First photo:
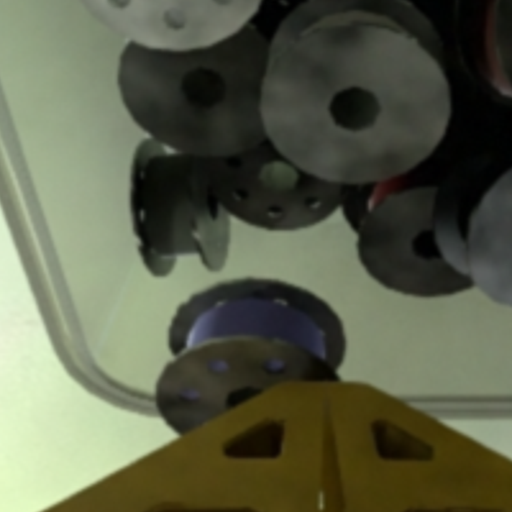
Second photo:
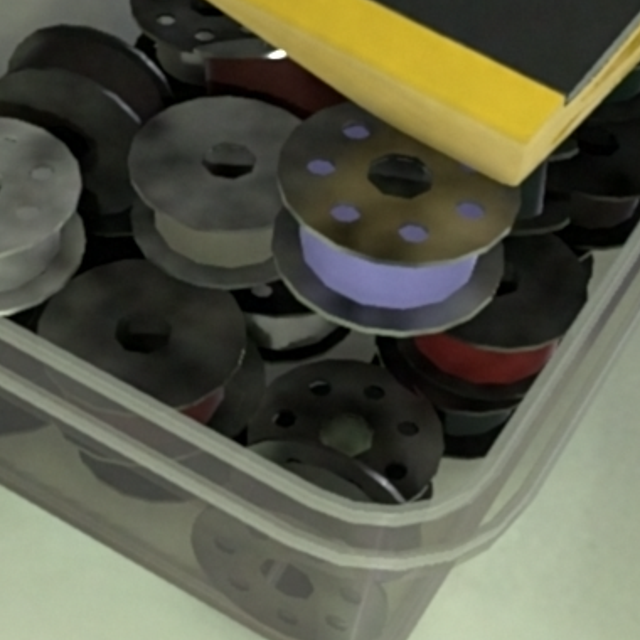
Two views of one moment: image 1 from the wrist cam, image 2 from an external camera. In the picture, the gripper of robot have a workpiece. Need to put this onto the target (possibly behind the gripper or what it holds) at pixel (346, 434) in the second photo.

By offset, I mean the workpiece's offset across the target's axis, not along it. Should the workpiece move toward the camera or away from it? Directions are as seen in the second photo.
away

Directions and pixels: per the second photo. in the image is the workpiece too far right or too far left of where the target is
too far right
